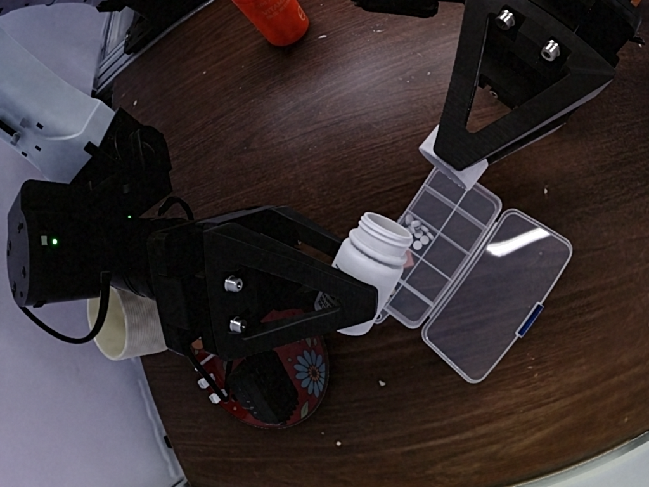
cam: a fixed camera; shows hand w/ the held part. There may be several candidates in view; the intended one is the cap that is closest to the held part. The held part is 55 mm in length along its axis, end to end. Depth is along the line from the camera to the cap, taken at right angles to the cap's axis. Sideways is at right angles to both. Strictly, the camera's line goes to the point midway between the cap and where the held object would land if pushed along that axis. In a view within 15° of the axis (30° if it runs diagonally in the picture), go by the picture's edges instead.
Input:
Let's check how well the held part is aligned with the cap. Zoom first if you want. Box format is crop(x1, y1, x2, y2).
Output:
crop(290, 100, 530, 340)
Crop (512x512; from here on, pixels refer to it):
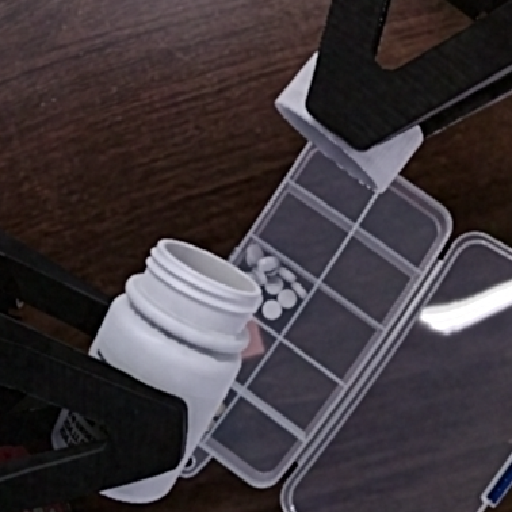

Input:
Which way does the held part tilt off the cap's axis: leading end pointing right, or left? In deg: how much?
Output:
Left, 13 degrees

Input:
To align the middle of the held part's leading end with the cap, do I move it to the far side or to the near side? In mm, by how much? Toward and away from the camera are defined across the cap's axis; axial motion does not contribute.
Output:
Hard to tell from this view: somewhere between 4.0 mm to the near side and 7.0 mm to the far side. A closer look or another angle would help.
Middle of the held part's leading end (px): [211, 266]
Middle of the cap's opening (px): [328, 147]
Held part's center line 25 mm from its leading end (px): [162, 362]
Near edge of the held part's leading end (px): [202, 277]
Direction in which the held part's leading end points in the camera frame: [0.38, -0.86, -0.35]
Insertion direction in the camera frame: [0.60, -0.74, -0.30]
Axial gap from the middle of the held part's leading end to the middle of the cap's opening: 36.0 mm
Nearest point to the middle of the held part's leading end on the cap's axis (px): [222, 275]
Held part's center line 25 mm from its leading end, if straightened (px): [139, 350]
